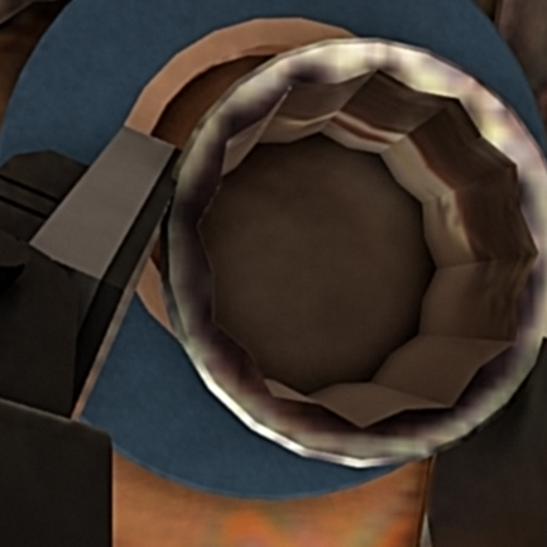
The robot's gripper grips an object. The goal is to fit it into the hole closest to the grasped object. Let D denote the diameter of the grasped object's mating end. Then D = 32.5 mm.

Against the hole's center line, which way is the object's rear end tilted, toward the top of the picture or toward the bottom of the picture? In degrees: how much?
6 degrees up
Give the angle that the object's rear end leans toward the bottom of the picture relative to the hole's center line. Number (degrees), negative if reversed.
-6
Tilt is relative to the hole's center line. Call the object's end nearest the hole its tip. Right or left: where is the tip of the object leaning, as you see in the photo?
right
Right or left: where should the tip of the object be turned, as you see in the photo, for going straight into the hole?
left
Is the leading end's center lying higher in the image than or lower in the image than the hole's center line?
lower
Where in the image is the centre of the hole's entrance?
[286, 190]
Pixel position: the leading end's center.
[301, 263]
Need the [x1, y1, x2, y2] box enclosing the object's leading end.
[159, 122, 439, 415]
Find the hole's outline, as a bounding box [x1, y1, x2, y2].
[138, 44, 428, 346]
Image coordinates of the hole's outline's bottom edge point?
[285, 346]
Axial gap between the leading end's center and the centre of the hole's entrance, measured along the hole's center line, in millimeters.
Can't tell exactly from nearly end-on: roughly 0 to 13 mm. A side view would settle it.
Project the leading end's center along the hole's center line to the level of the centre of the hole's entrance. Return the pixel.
[294, 261]
